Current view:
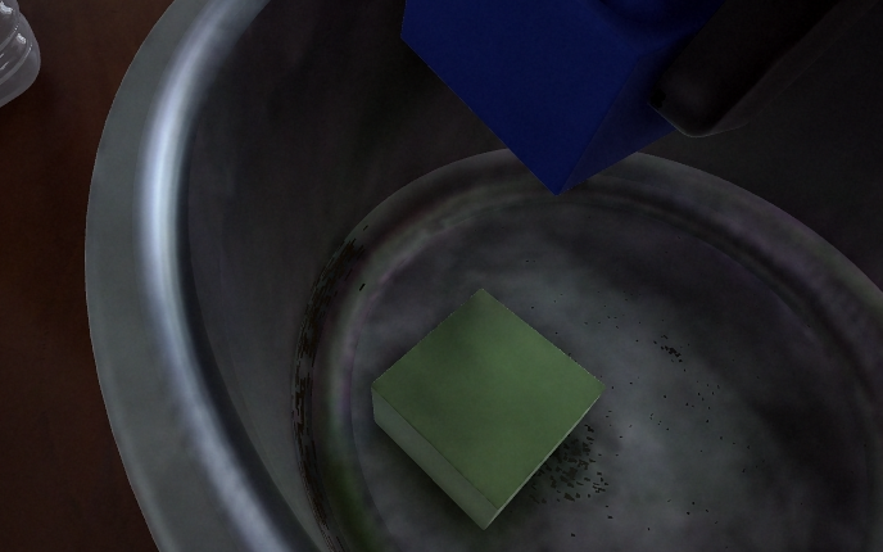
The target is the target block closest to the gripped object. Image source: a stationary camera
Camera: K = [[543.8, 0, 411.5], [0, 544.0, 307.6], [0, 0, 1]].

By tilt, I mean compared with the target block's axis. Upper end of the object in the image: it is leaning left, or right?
right

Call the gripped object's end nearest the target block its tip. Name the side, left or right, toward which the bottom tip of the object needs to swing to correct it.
right

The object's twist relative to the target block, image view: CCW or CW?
CW

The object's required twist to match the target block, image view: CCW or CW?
CCW

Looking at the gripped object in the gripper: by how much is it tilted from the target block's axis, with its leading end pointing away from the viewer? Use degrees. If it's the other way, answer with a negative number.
1

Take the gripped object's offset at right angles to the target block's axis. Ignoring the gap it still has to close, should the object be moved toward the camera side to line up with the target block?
Yes

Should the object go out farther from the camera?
No
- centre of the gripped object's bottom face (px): (557, 75)
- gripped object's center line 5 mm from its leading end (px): (572, 43)
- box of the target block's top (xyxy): [368, 286, 608, 511]
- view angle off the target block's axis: 26°
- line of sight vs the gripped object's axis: 56°
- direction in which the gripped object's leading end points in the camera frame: [-0.15, 0.47, 0.87]
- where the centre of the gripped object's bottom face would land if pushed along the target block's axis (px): (500, 277)
